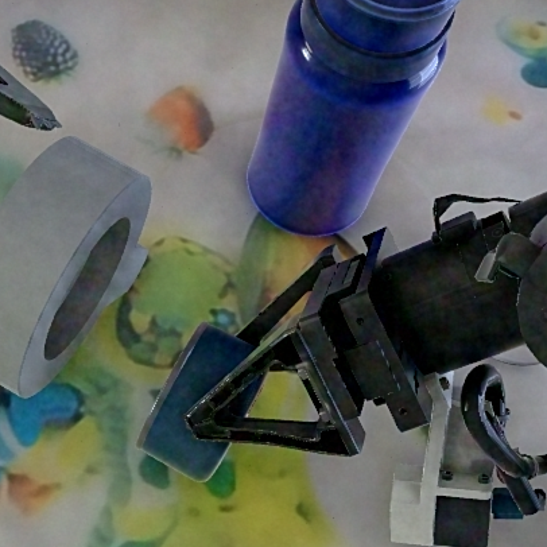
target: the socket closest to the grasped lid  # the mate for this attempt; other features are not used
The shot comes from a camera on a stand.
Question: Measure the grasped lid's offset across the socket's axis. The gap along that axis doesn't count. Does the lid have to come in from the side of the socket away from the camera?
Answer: Yes

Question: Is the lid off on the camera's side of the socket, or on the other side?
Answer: the other side

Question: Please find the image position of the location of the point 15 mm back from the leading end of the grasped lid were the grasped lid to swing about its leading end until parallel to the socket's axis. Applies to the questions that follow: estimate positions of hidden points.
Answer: (195, 398)

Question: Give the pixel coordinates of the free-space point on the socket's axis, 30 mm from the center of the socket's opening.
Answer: (143, 321)

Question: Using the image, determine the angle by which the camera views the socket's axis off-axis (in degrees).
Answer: 78.0°

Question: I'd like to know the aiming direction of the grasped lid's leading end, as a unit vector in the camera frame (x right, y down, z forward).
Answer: [-0.87, -0.48, 0.09]

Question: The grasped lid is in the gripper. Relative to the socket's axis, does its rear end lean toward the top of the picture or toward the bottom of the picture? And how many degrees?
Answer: Up, 1.6°

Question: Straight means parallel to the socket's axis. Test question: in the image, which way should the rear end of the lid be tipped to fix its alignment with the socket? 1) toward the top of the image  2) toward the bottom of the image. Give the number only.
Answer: 2

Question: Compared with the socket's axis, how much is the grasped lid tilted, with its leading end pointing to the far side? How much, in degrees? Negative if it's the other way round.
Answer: -3.0

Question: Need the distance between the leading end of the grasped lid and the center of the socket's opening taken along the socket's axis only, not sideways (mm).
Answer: 51 mm

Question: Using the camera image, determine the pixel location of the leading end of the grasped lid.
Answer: (168, 383)

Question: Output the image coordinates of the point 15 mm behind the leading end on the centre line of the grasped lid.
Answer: (195, 398)

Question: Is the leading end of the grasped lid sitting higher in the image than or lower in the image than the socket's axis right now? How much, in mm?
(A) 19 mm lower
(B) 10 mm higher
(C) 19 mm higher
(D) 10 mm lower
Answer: A

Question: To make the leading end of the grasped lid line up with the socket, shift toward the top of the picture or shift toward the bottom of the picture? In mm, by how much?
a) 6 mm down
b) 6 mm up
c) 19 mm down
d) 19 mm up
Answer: d

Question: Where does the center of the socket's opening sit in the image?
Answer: (87, 289)
